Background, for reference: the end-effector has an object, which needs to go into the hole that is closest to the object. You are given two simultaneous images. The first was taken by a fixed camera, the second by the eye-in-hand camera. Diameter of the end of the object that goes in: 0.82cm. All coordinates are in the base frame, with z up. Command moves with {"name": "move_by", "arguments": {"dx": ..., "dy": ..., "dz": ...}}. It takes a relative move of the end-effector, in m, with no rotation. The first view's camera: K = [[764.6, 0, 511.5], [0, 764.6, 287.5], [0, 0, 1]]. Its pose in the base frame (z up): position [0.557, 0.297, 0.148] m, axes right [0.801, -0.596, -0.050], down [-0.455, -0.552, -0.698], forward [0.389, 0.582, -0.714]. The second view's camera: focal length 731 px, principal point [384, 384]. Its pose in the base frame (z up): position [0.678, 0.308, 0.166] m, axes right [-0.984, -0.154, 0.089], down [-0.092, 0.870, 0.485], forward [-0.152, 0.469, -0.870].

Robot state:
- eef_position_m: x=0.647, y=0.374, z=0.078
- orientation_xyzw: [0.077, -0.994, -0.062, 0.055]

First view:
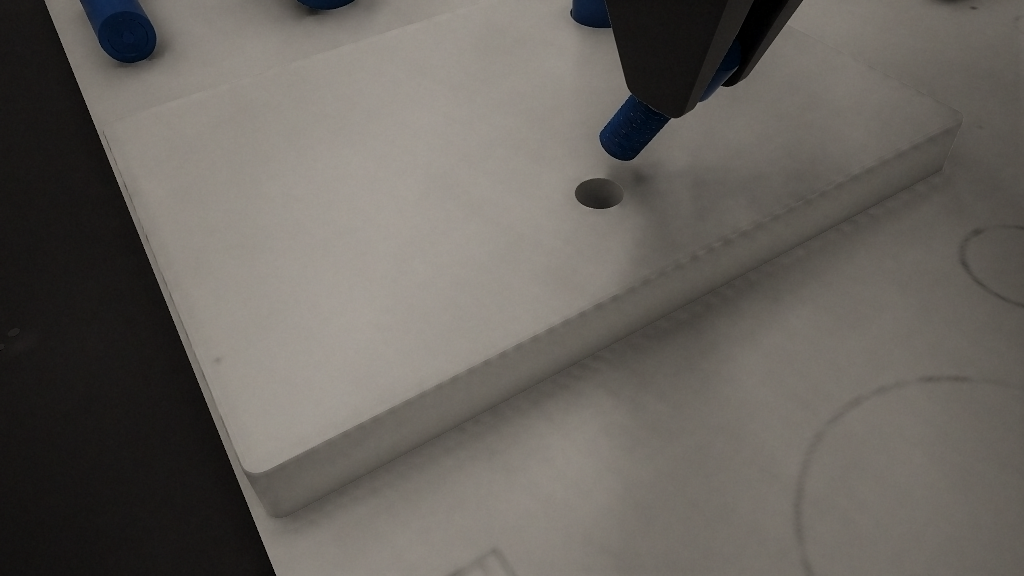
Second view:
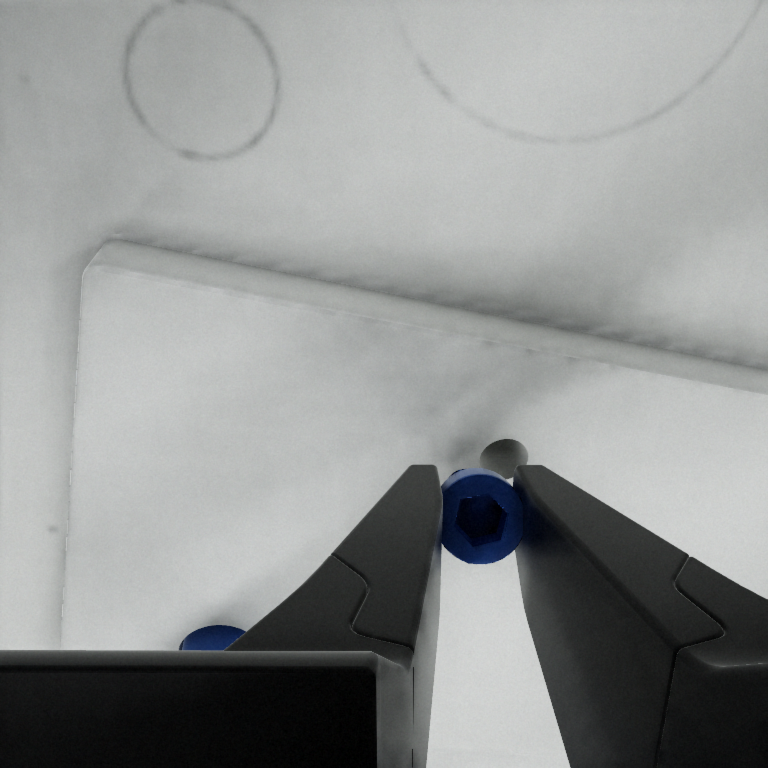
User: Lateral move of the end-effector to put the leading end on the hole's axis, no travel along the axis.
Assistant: {"name": "move_by", "arguments": {"dx": -0.007, "dy": -0.004, "dz": 0.000}}
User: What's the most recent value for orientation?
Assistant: [0.077, -0.994, -0.062, 0.055]
